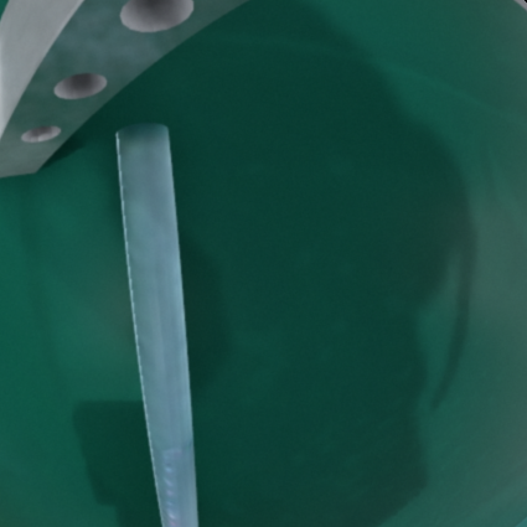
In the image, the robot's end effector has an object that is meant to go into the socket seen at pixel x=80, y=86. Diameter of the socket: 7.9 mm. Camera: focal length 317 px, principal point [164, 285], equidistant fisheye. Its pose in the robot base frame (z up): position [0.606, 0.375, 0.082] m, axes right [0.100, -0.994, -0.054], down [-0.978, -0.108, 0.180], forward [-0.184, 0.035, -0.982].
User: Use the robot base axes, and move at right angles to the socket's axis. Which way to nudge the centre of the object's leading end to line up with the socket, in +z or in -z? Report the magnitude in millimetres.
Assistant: +z, 1 mm

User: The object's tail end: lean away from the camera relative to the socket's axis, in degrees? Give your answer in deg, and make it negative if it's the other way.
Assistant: -0.2

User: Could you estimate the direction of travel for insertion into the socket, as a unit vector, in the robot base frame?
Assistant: [0.96, 0.29, 0.00]

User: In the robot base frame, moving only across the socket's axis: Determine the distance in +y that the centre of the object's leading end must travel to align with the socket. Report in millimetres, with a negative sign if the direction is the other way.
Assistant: 7

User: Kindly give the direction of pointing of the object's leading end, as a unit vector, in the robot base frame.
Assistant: [0.98, 0.19, -0.02]
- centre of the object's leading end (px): [142, 131]
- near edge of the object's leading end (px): [142, 122]
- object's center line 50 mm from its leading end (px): [172, 446]
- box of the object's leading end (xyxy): [116, 122, 167, 139]
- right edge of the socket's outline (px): [107, 81]
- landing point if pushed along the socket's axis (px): [130, 76]
